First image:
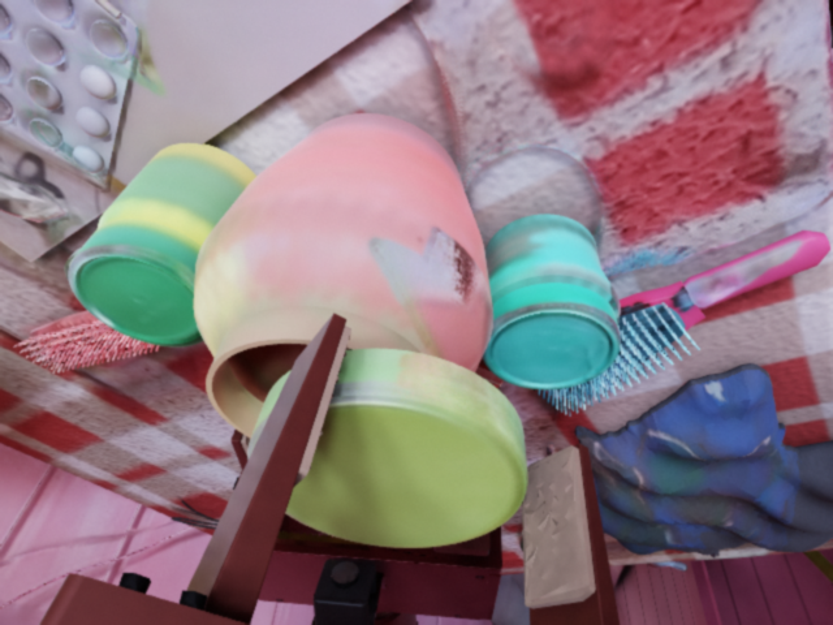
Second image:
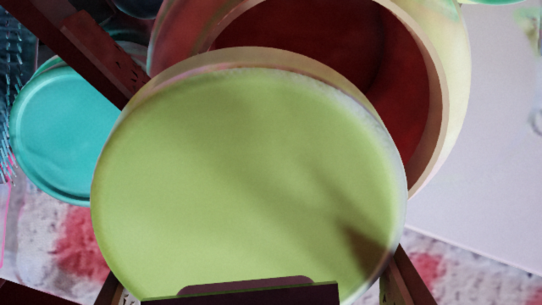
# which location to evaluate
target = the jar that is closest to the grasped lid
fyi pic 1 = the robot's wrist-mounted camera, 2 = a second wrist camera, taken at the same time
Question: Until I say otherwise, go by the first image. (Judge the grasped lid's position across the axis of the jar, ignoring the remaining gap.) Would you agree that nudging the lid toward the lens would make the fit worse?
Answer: Yes
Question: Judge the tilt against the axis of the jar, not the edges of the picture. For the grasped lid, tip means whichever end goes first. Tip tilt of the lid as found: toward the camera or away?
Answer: As found, the tip is tilted 6.5° away from the camera.
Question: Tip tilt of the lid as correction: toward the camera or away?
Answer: As correction, the tip should be tilted 6.5° toward the camera.
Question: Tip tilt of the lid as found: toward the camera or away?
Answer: As found, the tip is tilted 6.5° away from the camera.
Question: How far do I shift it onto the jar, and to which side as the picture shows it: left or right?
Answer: 25 mm to the left
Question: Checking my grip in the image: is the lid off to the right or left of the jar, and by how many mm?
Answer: Right, 25 mm
